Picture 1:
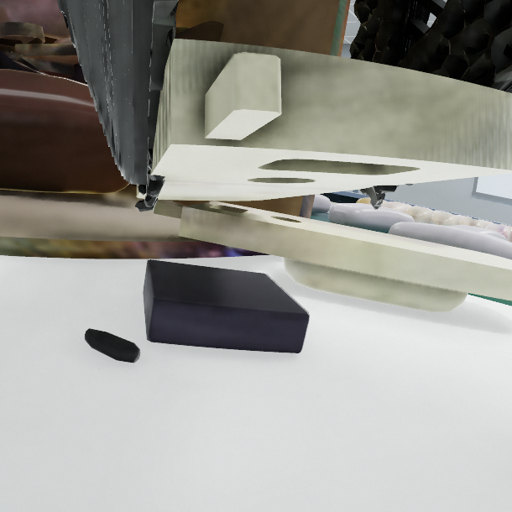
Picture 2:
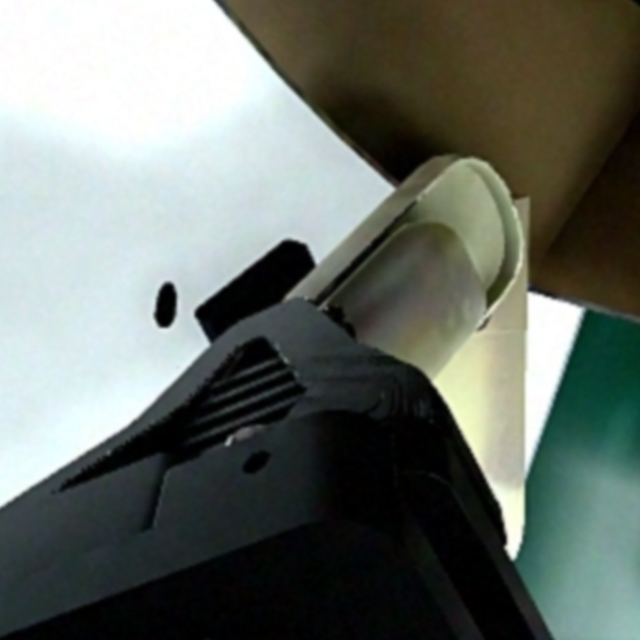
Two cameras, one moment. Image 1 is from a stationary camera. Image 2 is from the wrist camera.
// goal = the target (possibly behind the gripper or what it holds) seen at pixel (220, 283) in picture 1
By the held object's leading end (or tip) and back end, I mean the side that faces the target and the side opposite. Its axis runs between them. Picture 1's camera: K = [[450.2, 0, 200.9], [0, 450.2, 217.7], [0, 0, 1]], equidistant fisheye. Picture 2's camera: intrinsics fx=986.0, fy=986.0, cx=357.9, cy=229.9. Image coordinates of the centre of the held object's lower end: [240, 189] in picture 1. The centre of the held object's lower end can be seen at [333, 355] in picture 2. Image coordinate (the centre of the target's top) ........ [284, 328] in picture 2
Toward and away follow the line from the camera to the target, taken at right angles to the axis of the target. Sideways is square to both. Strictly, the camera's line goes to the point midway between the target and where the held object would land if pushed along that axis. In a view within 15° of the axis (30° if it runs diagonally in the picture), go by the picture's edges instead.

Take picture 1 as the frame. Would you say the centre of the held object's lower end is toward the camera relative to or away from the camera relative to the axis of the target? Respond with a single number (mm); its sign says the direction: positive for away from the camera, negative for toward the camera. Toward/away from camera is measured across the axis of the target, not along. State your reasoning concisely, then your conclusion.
Picture 1: leading end at [240, 189], target at [220, 283]
Picture 2: leading end at [333, 355], target at [284, 328]
Let g be the gap along the axis, d the offset away from picture 1's camera, and s the offset to the right in picture 1
s ≈ 0.7 mm
In picture 1 it looks 16.3 mm out along the axis: 0.97 g + 0.26 d = 16.3
In picture 2 it looks 0.5 mm across the axis (down is positive): -0.72 d + 0.7 s = 0.5
Solving: g = 16.8 mm, d = 0.0 mm
Final answer: 0.0
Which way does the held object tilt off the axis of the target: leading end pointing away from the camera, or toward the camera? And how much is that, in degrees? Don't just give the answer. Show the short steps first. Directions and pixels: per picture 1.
Leading end at [240, 189]
10 mm back along its center line: [240, 132]
If it were straight, that would be at [249, 132]
The difference has a component of 0.5 px away from the camera
At about 0.48 px/mm, that's 0.5 / 0.48 = 1.0 mm
Its back end leans asin(1.0 / 10) = 6° that way, so its leading end points toward the camera
Final answer: Toward, 6°
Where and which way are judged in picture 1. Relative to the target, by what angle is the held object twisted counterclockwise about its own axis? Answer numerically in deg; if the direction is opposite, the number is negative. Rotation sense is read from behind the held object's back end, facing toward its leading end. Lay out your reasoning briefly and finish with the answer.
Across its leading end, its midline runs from [142, 187] to [327, 192]
Matched to the target, that would run from [142, 187] to [328, 192]
So it's rolled about 1° counterclockwise
Final answer: 1
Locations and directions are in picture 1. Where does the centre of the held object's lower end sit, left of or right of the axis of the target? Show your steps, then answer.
Leading end at [240, 189], target at [220, 283]
Gap along the axis ≈ 16.9 mm
Pushed straight on, it lands at [223, 284]
Its miss has a component of 3.8 px right
Scale that way ≈ 5.65 px/mm
Offset = 3.8 / 5.65 = 0.7 mm
Final answer: Right
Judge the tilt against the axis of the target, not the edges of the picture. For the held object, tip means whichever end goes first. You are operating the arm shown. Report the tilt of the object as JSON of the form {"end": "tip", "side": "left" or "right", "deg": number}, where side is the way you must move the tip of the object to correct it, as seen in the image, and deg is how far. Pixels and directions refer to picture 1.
{"end": "tip", "side": "left", "deg": 9}
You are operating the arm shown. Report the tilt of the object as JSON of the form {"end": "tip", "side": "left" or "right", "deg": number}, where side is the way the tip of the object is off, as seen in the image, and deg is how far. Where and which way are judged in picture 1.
{"end": "tip", "side": "right", "deg": 9}
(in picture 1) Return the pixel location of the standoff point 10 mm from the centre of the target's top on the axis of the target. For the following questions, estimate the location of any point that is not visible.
[229, 228]
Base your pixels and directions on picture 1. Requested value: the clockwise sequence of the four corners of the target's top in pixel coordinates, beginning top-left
[145, 257], [266, 271], [314, 315], [150, 300]
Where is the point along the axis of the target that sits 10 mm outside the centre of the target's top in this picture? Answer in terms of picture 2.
[312, 341]
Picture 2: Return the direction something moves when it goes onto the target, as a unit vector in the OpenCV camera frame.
[-0.62, -0.19, 0.76]
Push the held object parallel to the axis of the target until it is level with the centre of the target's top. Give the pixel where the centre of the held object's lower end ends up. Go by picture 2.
[284, 331]
